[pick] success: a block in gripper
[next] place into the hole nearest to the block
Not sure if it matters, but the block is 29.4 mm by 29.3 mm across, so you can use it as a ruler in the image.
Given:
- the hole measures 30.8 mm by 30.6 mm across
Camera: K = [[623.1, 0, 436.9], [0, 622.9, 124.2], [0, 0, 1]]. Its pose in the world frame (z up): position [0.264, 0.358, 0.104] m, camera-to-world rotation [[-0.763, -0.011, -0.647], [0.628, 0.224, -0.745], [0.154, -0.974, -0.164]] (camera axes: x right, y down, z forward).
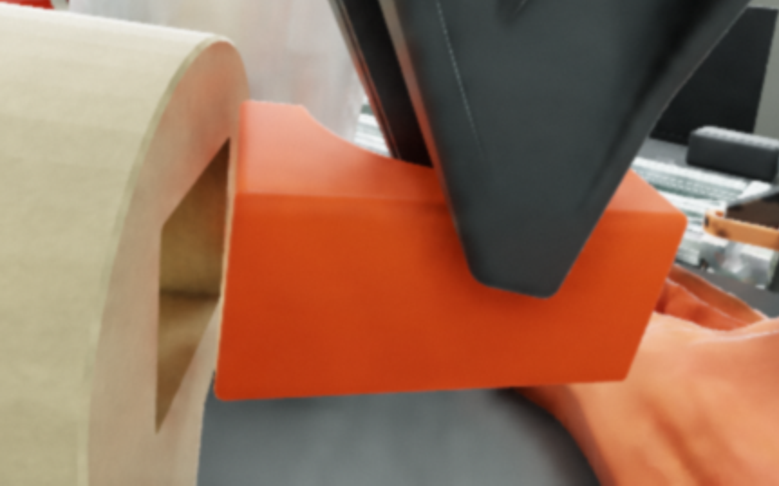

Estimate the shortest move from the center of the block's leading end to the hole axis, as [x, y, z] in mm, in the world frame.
[-2.7, -3.9, -7.5]
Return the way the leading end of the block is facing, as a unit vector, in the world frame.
[0.93, -0.38, 0.00]
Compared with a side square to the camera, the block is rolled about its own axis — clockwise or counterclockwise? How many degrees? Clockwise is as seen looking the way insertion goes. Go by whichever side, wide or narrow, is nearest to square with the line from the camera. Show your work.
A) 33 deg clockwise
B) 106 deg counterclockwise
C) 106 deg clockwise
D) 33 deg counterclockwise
Across its leading end, its midline runs from [218, 324] to [237, 137]
Square to the camera, that would run from [216, 351] to [237, 129]
So it's rolled about 33° counterclockwise
Final answer: D
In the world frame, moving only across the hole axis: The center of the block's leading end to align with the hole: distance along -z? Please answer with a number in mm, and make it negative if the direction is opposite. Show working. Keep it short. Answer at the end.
Move down in the image ≈ 4.9 mm, along [0.23, 0.33, -0.92]
Move farther from the camera ≈ 7.4 mm, along [-0.52, -0.75, -0.40]
z: 4.9 × -0.92 + 7.4 × -0.4 = -7.5 mm
Final answer: 7.5
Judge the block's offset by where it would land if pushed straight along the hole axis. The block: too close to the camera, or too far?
Too close
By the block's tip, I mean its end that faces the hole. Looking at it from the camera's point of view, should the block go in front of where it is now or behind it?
behind
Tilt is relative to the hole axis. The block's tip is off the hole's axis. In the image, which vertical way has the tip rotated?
Down
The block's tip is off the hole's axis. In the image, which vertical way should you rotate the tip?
Up
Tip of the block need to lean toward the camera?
No
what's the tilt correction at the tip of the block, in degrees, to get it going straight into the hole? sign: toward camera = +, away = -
-12°
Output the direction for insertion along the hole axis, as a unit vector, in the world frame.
[0.82, -0.57, 0.00]
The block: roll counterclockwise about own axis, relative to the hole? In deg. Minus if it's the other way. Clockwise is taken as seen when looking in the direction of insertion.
2
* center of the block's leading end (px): [227, 237]
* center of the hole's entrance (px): [197, 270]
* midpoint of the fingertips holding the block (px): [480, 260]
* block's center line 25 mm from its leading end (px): [405, 242]
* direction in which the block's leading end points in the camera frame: [-0.94, -0.09, -0.32]
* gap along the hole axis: 4.7 mm
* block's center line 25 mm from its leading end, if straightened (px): [411, 258]
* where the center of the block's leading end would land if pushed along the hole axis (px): [191, 232]
